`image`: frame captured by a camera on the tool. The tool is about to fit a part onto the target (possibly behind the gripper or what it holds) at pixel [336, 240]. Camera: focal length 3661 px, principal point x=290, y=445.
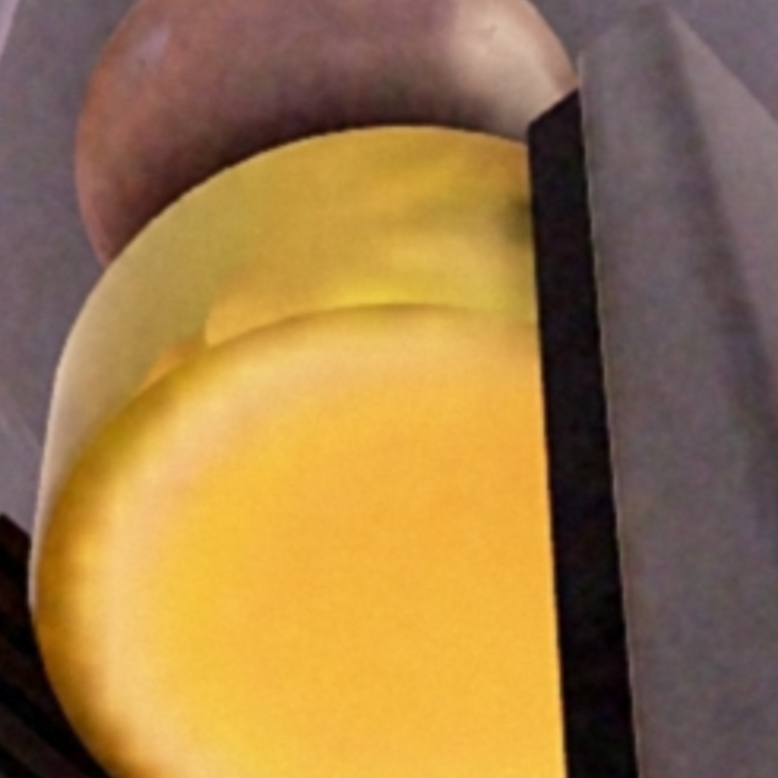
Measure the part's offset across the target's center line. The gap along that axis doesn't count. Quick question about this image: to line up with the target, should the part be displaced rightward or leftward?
It should be displaced leftward.

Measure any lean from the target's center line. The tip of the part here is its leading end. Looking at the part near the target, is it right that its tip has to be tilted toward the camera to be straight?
No

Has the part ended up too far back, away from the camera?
Yes

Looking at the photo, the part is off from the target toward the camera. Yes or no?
No
